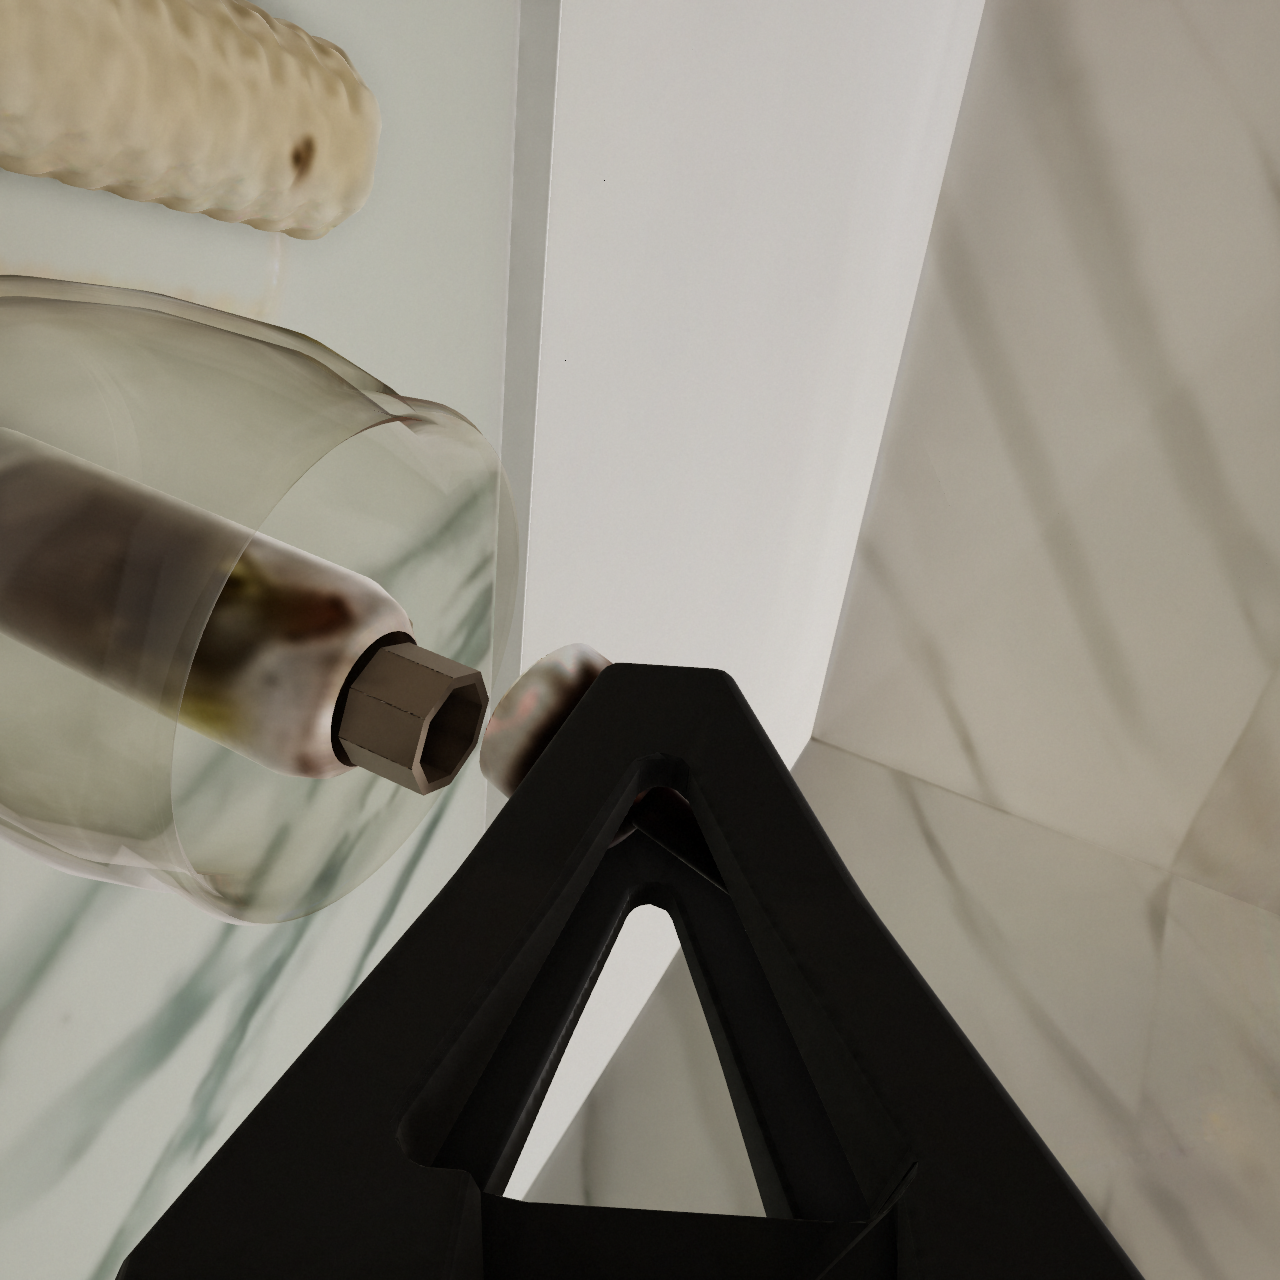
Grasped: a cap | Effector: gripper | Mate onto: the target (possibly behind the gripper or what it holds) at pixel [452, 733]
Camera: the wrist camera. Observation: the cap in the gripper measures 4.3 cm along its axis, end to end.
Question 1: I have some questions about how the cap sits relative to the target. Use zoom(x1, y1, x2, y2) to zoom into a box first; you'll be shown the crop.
zoom(200, 410, 820, 1030)
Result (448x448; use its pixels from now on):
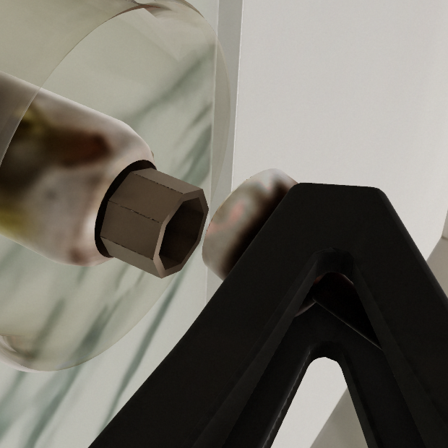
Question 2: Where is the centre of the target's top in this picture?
(182,233)
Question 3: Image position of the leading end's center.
(241,216)
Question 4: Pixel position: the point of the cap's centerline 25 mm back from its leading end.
(353,307)
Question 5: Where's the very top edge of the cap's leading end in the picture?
(278,167)
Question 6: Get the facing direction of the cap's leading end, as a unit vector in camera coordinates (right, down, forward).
[-0.73, -0.54, 0.42]
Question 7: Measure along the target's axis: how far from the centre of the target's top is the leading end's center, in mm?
6.1 mm
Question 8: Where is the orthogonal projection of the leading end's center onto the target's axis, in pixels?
(213,247)
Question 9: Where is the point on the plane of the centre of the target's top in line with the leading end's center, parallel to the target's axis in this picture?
(211,203)
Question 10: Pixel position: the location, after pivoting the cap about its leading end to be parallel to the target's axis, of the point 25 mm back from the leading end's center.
(377,271)
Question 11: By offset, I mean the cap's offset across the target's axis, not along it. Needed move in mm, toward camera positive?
5.8 mm
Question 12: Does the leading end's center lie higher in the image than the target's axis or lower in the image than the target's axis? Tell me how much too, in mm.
Higher, 6.4 mm
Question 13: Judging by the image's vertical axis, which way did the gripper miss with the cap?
Up
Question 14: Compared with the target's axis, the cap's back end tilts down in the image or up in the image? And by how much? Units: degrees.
Down, 15 degrees
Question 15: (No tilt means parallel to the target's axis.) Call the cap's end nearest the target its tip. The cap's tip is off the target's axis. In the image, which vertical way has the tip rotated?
Up
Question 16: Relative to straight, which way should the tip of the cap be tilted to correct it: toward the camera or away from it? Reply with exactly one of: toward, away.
toward
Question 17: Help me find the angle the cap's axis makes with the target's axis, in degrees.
16 degrees
